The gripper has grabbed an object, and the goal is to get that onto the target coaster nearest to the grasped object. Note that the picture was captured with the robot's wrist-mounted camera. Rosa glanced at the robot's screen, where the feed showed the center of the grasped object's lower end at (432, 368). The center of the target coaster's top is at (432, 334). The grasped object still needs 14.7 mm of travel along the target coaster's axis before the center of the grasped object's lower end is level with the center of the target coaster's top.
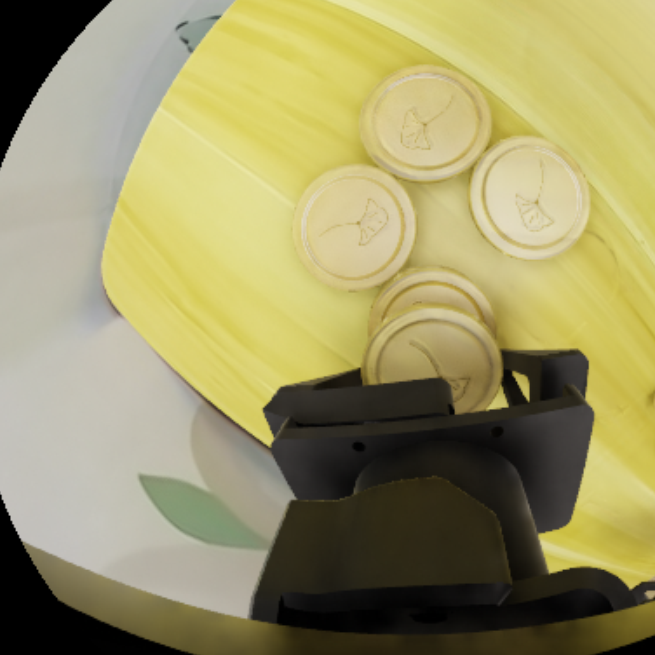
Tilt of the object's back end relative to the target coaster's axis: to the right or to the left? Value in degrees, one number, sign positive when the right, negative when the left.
1
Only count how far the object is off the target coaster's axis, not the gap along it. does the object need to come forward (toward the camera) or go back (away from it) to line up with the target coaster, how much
forward, 15.5 mm
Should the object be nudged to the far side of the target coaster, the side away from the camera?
No
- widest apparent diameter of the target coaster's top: 130 px
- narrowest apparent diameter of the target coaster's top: 122 px
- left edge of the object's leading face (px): (363, 369)
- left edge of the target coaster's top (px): (366, 335)
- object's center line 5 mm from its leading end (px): (432, 372)
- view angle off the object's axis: 27°
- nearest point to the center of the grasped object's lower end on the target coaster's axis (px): (432, 343)
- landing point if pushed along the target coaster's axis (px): (432, 358)
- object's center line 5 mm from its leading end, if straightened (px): (432, 372)
